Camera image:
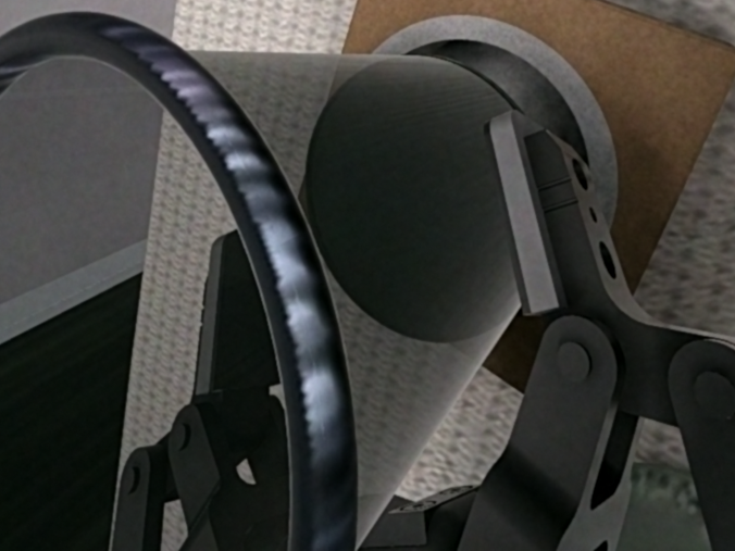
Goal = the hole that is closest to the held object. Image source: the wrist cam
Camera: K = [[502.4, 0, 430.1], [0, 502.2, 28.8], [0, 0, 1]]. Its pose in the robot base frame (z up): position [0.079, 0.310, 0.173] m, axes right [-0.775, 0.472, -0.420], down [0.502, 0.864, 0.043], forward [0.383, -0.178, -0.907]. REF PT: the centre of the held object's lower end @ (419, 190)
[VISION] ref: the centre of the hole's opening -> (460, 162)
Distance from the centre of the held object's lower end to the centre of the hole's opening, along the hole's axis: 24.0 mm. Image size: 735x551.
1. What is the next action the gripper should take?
Tilt the held object's rear end 3 deg right and 5 deg down in the image, pivoting on its leading end. Shift the held object 4 mm right and 2 mm up in the image. Then guide it straight in.
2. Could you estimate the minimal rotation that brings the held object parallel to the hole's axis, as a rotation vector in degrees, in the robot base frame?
[-6, 0, 0]
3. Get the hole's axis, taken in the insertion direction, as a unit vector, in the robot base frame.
[0.00, 0.00, -1.00]
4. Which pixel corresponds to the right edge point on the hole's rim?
(589, 181)
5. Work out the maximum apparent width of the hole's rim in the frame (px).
257 px
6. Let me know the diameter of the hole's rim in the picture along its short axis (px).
223 px
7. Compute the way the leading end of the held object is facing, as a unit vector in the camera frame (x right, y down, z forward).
[0.46, 0.05, 0.89]
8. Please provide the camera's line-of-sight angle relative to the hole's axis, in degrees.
27 deg
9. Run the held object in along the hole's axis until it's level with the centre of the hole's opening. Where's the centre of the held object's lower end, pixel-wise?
(450, 167)
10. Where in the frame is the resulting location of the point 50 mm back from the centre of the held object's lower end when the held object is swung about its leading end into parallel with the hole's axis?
(312, 272)
